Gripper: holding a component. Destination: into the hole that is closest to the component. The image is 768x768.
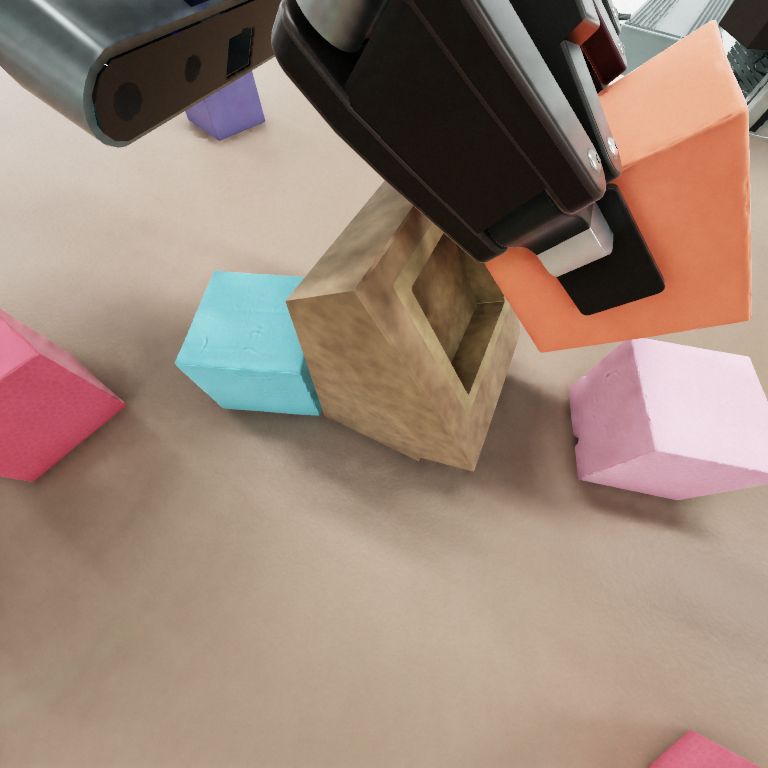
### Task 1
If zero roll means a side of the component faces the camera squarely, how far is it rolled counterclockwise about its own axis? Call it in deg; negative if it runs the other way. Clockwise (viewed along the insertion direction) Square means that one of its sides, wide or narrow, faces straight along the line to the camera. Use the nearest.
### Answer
30
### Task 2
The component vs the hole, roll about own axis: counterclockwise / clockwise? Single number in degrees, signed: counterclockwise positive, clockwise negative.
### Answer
1
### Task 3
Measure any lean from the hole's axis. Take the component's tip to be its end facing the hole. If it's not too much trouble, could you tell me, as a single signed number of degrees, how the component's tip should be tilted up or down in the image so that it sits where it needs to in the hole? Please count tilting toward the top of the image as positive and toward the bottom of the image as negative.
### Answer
+12°
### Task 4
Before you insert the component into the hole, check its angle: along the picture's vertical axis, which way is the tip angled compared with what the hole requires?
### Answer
Down
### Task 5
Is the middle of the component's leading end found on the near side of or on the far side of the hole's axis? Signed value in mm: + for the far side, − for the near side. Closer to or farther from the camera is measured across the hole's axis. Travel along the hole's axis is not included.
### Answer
11.8
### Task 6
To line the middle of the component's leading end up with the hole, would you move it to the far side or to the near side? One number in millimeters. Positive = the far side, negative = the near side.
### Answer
-11.8
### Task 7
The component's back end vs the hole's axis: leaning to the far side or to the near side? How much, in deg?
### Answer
Near side, 4°
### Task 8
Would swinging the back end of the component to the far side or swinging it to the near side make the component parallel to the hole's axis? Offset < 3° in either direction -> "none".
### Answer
Far side
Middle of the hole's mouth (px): (469,296)
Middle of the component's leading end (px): (522,255)
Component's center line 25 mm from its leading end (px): (591,228)
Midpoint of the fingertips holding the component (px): (627,247)
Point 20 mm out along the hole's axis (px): (516,292)
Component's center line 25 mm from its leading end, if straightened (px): (592,243)
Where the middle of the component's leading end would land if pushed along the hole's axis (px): (478,262)
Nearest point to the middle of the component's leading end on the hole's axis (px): (513,292)
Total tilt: 12°
